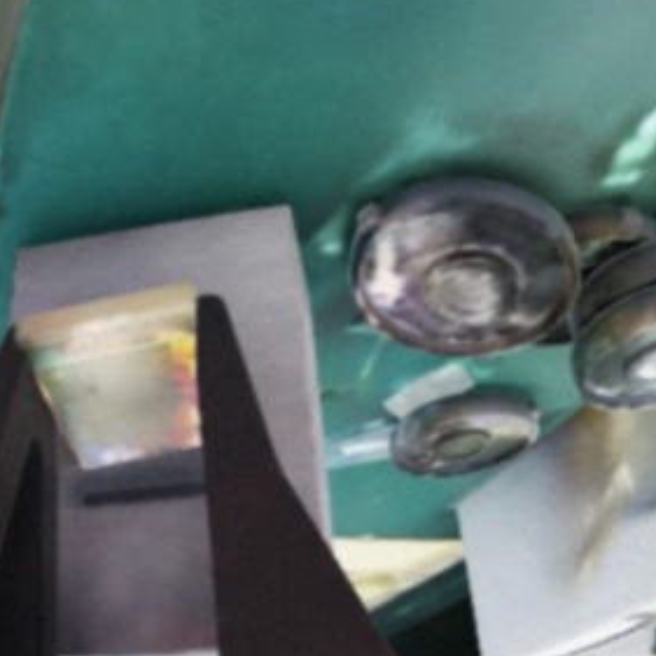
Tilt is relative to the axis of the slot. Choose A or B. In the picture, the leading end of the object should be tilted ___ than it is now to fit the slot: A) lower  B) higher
B
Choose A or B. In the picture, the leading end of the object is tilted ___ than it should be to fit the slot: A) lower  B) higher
A
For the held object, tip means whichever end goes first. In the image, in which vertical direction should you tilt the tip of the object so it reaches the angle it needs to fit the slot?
Up
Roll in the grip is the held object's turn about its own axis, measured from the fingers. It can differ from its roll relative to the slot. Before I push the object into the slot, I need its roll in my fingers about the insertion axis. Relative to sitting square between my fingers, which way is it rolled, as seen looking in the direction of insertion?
Counterclockwise
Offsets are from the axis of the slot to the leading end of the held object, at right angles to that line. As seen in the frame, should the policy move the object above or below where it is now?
Below
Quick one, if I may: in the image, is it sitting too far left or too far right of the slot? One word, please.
right
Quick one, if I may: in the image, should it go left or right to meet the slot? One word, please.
left
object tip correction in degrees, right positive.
3
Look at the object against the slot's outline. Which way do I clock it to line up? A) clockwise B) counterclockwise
A
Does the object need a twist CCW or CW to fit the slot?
It needs a 7° twist CW.
